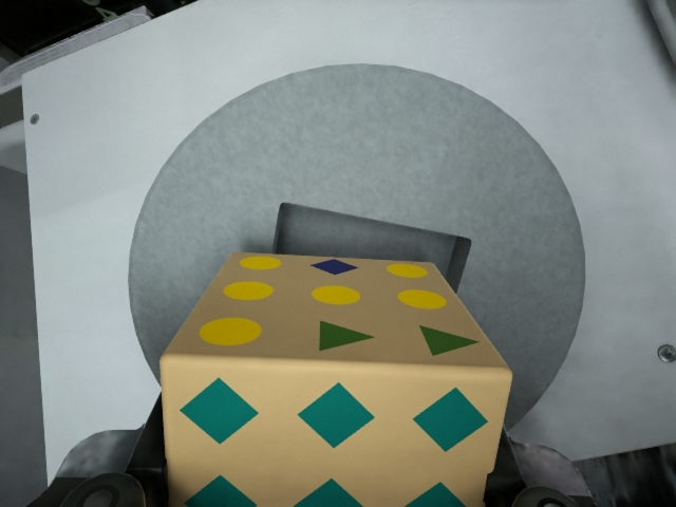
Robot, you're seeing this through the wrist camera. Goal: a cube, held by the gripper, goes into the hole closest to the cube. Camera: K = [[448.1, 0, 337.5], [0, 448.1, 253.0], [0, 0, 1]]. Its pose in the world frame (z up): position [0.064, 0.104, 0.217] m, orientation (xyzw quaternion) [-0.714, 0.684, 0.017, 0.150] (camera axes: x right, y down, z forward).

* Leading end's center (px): [327, 346]
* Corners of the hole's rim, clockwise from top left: [280, 201], [473, 238], [423, 401], [252, 372]
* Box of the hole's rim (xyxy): [252, 201, 473, 401]
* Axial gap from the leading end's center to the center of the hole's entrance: 14 mm
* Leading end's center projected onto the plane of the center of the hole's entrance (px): [328, 325]
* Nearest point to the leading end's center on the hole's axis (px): [359, 329]

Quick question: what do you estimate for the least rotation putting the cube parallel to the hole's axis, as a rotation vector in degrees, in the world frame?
[-1, -1, -1]

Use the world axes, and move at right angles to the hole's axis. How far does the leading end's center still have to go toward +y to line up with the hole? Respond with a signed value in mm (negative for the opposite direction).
-10

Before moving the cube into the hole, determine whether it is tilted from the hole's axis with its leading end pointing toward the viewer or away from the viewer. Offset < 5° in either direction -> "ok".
ok

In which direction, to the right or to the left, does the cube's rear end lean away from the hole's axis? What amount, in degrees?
Right, 1°

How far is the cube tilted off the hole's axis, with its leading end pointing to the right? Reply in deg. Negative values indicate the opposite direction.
-1

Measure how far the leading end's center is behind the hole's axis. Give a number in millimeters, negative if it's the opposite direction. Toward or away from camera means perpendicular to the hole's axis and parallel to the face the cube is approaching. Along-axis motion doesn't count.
6

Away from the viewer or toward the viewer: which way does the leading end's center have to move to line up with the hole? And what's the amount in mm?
Toward, 6 mm

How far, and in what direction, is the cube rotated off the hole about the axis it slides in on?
8 degrees counterclockwise

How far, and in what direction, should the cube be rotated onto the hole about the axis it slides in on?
8 degrees clockwise

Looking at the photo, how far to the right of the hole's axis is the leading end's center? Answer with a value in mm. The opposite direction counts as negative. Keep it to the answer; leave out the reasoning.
-10

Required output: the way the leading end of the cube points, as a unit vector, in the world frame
[0.46, 0.26, -0.85]
